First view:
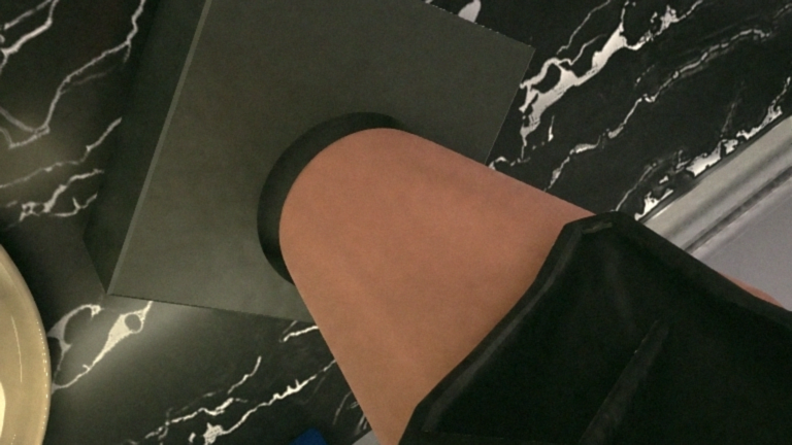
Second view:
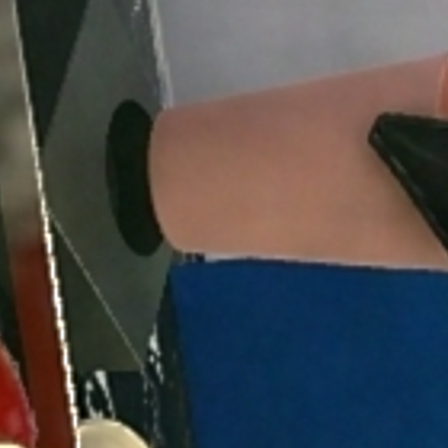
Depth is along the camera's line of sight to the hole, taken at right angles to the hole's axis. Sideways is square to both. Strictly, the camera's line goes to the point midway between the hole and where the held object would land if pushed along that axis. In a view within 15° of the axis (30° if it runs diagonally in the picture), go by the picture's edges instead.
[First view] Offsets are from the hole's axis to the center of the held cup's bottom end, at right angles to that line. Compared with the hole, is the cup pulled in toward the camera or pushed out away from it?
Pulled in
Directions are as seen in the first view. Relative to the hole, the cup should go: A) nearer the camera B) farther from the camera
B
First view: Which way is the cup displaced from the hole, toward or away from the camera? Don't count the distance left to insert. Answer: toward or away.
toward
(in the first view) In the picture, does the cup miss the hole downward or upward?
It misses upward in the picture.
